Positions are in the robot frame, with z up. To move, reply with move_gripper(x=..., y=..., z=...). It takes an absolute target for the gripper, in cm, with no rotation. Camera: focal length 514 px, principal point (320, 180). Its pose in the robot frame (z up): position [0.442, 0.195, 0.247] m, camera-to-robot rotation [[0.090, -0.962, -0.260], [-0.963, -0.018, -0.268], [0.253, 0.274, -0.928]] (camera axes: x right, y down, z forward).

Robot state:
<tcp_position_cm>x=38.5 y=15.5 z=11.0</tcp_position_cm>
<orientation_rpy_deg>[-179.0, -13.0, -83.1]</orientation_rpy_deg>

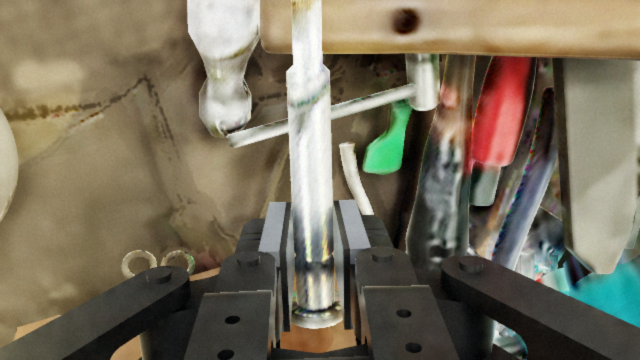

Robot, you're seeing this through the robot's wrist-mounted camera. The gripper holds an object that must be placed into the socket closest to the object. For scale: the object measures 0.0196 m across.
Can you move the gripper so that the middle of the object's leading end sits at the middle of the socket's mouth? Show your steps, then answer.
Now at x=38.5 y=15.5 z=11.0
Move by x=-0.6 y=0.7 z=0.5
x: 38.5 - 0.6 = 37.9
y: 15.5 + 0.7 = 16.2
z: 11.0 + 0.5 = 11.5
Final answer: move_gripper(x=37.9, y=16.2, z=11.5)
